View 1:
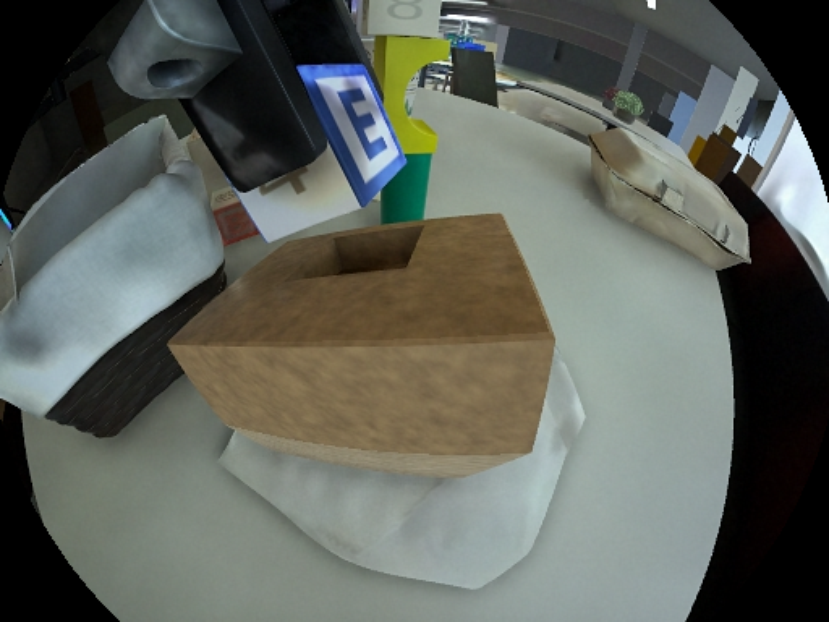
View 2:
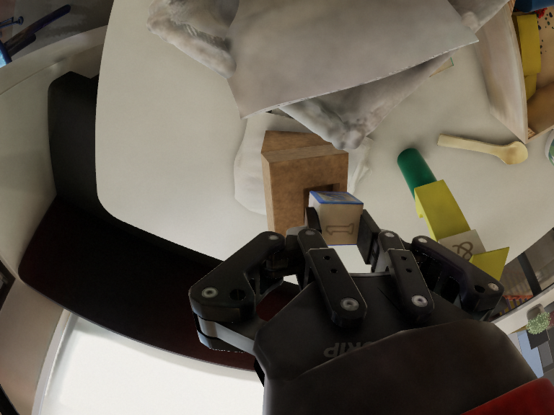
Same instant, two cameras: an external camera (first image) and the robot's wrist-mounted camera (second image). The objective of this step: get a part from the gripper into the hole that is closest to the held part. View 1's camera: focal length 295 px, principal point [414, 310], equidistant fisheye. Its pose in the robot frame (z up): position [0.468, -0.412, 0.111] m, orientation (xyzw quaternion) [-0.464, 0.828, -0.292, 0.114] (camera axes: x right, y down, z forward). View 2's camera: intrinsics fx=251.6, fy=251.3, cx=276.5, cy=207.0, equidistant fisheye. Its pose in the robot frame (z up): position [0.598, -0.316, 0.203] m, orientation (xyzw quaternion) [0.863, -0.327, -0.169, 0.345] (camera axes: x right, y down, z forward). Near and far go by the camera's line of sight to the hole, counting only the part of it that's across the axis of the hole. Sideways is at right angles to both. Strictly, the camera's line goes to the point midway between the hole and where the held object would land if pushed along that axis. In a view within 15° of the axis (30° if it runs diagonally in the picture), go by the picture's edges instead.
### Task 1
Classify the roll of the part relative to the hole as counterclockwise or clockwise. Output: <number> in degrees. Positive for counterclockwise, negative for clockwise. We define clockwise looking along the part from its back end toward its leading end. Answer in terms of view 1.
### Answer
-8

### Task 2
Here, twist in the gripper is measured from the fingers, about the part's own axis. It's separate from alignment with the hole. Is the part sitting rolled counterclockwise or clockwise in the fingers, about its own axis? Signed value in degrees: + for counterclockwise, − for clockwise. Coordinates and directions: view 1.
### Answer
-1

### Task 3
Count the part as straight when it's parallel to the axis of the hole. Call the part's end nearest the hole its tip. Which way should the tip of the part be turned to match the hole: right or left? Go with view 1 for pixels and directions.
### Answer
Left

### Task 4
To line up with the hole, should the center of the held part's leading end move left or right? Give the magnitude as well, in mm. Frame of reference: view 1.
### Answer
2 mm right

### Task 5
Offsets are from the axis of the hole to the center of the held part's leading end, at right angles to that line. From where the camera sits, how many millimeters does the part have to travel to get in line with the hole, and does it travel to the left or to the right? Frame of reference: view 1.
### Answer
2 mm, to the right

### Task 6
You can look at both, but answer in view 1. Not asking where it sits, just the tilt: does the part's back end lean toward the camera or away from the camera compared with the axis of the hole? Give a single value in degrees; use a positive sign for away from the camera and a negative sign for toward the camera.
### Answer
-4

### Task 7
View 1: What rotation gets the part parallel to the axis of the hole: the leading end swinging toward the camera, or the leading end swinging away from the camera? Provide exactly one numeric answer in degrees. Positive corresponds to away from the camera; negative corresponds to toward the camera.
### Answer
-4
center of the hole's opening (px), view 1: [360, 249]
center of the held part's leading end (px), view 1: [338, 199]
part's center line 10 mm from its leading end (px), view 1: [320, 164]
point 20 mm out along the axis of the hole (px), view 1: [342, 176]
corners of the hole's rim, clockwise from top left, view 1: [283, 281], [331, 238], [424, 225], [406, 268]
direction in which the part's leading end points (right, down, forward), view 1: [0.36, 0.72, 0.60]
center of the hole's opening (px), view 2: [321, 203]
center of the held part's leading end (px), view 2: [327, 210]
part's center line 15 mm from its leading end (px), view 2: [333, 217]
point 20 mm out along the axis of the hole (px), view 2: [332, 215]
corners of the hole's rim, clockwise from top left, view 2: [303, 188], [339, 182], [338, 216], [303, 223]
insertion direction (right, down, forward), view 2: [-0.26, -0.44, 0.86]
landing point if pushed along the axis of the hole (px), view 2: [319, 202]
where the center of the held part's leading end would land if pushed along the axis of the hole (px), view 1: [352, 252]

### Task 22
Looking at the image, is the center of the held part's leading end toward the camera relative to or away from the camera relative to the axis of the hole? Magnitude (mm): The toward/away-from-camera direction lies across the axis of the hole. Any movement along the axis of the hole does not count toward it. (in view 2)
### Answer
2 mm toward

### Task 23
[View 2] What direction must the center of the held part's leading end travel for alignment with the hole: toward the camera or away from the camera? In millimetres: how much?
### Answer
2 mm away

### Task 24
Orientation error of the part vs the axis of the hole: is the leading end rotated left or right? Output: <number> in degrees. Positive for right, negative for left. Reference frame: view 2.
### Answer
1
